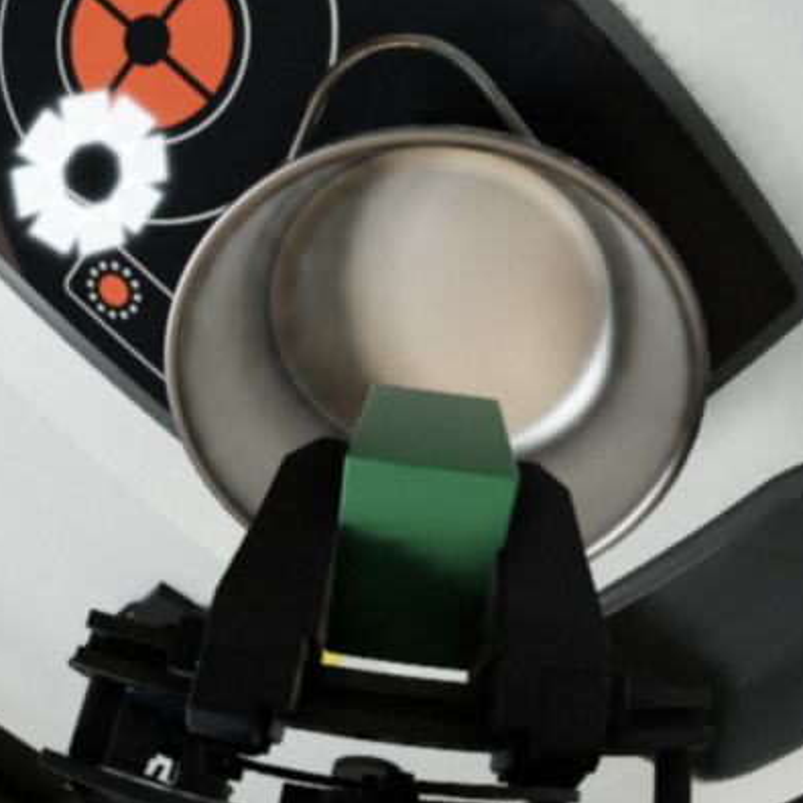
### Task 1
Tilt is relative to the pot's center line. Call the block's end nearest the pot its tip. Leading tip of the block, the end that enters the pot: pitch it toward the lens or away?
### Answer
Toward the lens

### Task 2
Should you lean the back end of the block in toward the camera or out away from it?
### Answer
away

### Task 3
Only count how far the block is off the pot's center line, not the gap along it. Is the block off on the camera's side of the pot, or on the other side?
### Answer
the other side
